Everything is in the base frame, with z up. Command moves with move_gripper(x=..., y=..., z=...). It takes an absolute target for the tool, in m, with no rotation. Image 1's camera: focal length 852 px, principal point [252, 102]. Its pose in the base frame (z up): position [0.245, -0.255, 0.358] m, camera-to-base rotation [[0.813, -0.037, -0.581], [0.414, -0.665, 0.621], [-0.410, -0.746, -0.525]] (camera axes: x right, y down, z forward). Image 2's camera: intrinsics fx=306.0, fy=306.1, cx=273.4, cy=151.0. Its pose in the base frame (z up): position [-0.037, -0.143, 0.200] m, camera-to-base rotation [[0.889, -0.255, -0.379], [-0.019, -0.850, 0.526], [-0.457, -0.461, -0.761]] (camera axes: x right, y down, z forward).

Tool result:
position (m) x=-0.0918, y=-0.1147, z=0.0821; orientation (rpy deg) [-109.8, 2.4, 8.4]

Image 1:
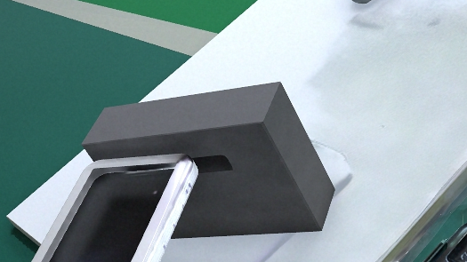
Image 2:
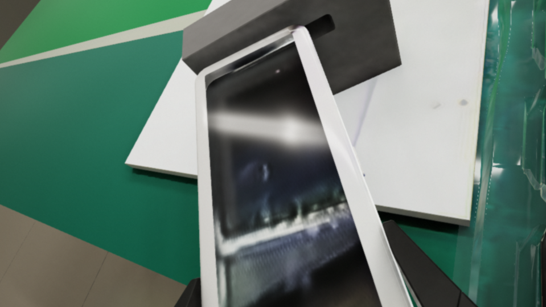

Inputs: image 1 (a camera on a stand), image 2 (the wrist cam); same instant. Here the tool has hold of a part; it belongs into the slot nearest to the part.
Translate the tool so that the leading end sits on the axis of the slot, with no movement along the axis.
move_gripper(x=-0.0767, y=-0.1126, z=0.0724)

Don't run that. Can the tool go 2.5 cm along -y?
move_gripper(x=-0.0918, y=-0.1397, z=0.0821)
